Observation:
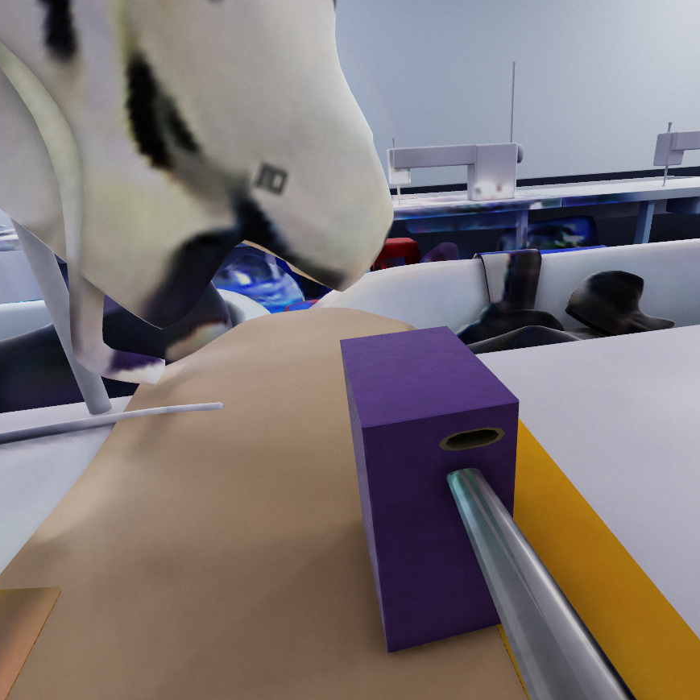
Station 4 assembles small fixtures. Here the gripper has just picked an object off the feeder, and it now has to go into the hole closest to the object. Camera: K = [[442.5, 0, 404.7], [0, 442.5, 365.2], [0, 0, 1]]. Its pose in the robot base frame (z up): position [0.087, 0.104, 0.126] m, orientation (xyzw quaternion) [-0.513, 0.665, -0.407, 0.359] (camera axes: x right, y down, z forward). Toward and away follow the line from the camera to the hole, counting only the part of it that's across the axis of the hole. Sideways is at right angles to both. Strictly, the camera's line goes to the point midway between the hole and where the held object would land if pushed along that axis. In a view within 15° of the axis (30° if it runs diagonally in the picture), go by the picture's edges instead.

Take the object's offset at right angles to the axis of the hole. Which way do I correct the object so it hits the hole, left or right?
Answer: right

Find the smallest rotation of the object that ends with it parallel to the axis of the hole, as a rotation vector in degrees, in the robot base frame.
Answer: [0, 0, 1]

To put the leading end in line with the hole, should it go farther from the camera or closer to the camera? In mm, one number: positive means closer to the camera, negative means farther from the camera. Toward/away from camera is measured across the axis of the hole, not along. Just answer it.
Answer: 5

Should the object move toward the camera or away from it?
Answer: toward

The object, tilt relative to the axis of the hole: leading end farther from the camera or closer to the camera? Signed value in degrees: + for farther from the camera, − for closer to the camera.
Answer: 0

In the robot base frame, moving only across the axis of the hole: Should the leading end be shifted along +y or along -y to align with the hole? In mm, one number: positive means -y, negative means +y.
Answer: 3

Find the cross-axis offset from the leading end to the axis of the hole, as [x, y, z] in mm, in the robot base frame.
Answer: [0.0, -3.1, 6.9]

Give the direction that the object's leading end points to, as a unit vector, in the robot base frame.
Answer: [1.00, -0.01, 0.00]

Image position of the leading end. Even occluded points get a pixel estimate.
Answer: [461, 471]

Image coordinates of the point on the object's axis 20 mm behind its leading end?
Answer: [496, 537]

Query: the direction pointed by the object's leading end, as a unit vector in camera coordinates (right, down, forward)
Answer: [-0.21, -0.39, 0.90]

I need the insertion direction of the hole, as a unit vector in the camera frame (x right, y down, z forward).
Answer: [-0.22, -0.39, 0.89]

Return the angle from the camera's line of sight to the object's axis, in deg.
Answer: 41

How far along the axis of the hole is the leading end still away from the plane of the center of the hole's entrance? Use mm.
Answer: 2 mm

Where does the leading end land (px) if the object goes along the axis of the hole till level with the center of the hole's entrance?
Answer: [459, 466]
